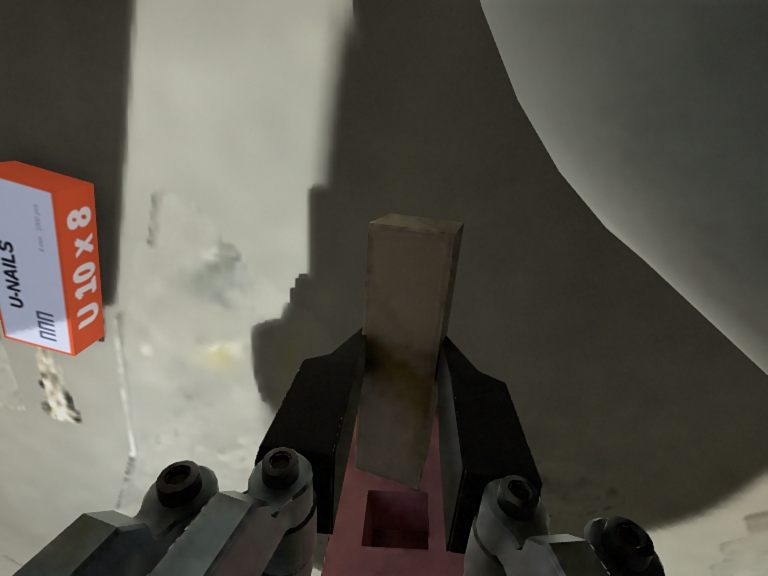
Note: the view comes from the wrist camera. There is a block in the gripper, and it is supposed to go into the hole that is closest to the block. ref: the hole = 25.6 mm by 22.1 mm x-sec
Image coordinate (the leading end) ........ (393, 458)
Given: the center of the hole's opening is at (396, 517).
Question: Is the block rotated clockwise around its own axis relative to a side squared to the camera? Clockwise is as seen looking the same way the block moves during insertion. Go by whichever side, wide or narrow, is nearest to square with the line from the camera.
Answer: yes

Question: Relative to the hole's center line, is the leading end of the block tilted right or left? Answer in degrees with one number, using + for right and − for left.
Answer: -8

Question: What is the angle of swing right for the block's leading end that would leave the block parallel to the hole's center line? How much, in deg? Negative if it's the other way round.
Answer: 8

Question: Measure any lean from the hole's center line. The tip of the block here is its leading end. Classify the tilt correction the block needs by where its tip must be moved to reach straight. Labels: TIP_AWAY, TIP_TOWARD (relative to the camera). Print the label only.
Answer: TIP_AWAY

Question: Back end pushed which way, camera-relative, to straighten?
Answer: Toward the camera.

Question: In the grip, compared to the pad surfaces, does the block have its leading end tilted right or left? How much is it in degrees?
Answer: 0°

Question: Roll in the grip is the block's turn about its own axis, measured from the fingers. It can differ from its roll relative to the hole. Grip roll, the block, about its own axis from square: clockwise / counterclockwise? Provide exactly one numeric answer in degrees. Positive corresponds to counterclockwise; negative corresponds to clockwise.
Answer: -13

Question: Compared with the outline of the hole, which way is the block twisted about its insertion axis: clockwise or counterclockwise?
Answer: It's twisted clockwise.

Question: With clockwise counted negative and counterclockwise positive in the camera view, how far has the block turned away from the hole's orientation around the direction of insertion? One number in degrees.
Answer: -14°
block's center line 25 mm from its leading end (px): (399, 400)
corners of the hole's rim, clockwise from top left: (368, 490), (428, 492), (429, 549), (361, 546)
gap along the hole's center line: 35.3 mm
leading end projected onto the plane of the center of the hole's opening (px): (397, 517)
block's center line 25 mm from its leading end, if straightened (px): (389, 406)
